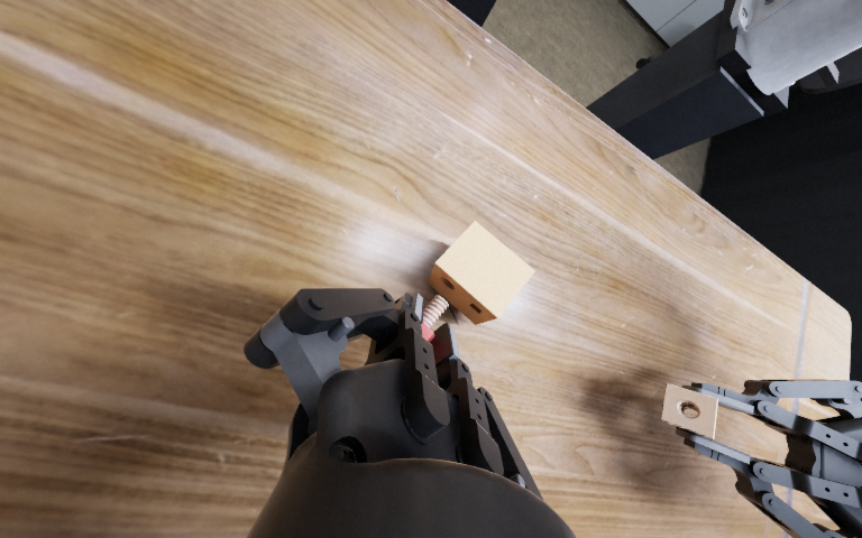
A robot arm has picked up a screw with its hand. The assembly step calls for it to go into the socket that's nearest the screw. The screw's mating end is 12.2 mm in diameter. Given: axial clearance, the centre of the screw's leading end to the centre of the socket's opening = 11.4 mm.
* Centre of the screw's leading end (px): (443, 300)
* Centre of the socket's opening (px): (447, 283)
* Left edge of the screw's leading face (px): (436, 294)
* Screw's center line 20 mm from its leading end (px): (424, 321)
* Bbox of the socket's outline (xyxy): [440, 276, 454, 289]
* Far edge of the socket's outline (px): (445, 285)
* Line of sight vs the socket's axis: 73°
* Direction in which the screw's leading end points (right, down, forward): [0.66, -0.70, 0.27]
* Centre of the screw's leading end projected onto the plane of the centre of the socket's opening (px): (453, 288)
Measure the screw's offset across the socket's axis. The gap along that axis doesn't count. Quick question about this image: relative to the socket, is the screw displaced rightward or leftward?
It's displaced rightward.
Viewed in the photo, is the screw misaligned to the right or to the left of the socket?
Right
